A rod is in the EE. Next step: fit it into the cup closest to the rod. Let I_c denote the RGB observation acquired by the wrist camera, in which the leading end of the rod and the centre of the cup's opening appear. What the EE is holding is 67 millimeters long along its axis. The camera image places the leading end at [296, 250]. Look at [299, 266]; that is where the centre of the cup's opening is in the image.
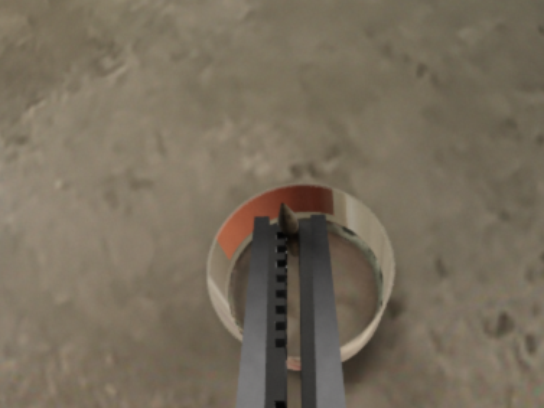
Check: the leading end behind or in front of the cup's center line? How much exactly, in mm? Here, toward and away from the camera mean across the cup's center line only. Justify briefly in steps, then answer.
Leading end at [296, 250], cup at [299, 266]
Gap along the axis ≈ 1.4 mm
Pushed straight in, it lands at [297, 251]
Its miss has a component of 14.8 px away from the viewer
Scale that way ≈ 2.99 px/mm
Offset = 14.8 / 2.99 = 4.9 mm
So: behind, 4.9 mm

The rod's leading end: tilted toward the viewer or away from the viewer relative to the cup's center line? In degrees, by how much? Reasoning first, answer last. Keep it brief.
If it were straight, the rod would be seen about 20° from end-on
It's seen about 8° from end-on
Its top leans 20 - 8 = 12° toward the viewer, so its leading end points away from the viewer
So: away, 12°

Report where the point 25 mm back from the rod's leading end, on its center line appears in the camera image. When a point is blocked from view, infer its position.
[293, 238]

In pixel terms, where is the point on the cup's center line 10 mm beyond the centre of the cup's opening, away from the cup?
[296, 256]

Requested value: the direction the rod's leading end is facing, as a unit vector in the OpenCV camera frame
[0.09, 0.41, 0.91]

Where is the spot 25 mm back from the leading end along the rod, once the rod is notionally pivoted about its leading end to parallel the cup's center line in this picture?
[288, 220]
